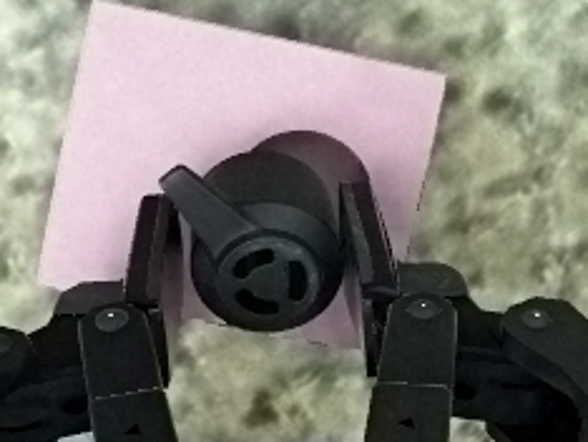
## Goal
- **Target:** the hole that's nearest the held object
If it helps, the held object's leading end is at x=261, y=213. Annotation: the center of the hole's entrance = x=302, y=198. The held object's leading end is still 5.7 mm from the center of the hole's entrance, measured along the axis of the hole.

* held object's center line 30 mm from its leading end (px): x=271, y=278
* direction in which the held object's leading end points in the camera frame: [-0.08, -0.25, 0.97]
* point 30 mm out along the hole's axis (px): x=314, y=223
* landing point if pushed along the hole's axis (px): x=260, y=209
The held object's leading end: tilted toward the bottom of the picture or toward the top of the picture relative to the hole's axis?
up
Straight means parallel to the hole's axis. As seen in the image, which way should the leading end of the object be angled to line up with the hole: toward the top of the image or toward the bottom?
bottom
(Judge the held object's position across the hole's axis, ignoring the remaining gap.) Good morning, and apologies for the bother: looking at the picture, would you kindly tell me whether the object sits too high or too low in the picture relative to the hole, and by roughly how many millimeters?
Too low, by 2.3 mm
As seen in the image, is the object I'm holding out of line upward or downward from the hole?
downward
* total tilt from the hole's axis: 14.9 deg
